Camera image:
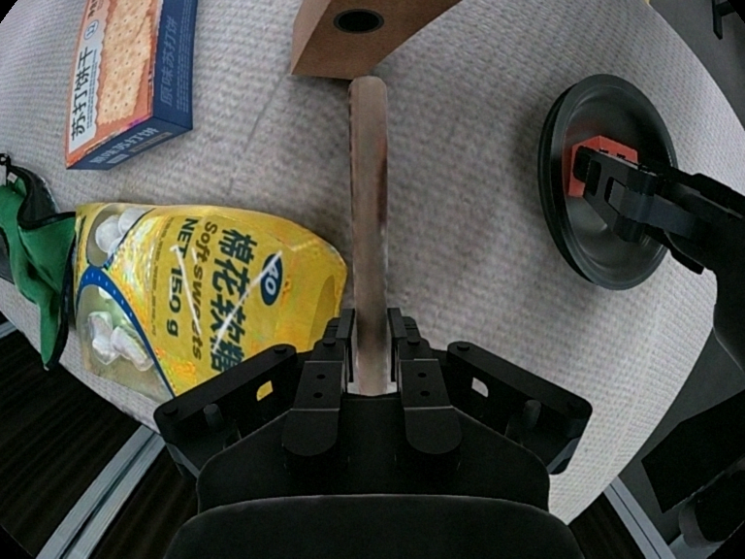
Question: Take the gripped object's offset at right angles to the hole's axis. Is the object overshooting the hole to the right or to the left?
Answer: right
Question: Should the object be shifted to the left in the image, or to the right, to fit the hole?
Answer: It should be shifted to the left.
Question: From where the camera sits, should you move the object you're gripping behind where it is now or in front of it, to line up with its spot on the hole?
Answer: In front
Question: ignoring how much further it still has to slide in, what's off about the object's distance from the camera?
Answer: it's too far
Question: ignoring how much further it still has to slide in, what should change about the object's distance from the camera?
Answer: make it closer
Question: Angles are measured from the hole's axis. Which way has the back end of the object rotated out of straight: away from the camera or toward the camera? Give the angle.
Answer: Away from the camera, 7°
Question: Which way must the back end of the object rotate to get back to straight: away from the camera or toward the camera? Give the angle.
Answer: Toward the camera, 7°
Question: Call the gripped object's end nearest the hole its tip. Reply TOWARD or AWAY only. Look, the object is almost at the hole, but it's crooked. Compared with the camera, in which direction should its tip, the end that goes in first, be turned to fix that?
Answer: AWAY
